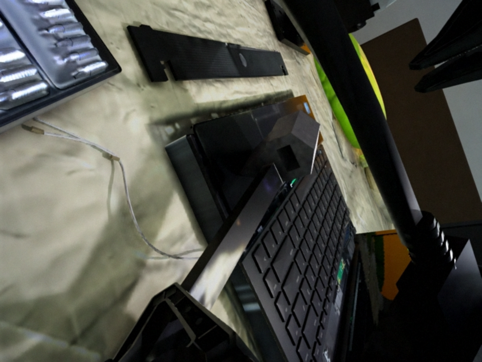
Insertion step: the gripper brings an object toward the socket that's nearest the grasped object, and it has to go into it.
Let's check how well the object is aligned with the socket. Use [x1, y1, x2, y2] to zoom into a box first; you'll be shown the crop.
[240, 120, 360, 240]
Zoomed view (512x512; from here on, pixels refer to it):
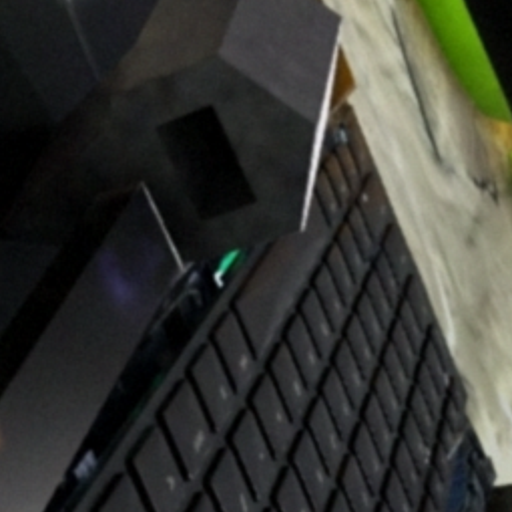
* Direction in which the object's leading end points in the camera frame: [0.42, -0.58, 0.70]

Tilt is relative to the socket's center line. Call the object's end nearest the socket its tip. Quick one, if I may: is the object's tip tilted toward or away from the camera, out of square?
Toward

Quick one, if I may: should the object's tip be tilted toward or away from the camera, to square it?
Away
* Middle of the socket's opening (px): [206, 164]
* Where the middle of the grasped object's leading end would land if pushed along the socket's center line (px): [151, 207]

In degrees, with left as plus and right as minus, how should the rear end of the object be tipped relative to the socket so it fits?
-6.8°
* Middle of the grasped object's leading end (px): [142, 230]
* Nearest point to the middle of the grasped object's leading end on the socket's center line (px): [198, 186]
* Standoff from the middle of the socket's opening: 7 mm
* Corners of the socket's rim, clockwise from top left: [152, 125], [211, 103], [258, 203], [200, 221]

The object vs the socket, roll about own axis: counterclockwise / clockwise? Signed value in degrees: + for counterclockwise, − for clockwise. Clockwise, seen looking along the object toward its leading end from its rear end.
-0.7

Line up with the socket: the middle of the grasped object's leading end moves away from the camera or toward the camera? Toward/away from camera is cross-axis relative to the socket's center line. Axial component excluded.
Toward
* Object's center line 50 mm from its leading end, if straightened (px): [66, 421]
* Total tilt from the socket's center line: 11.3 degrees
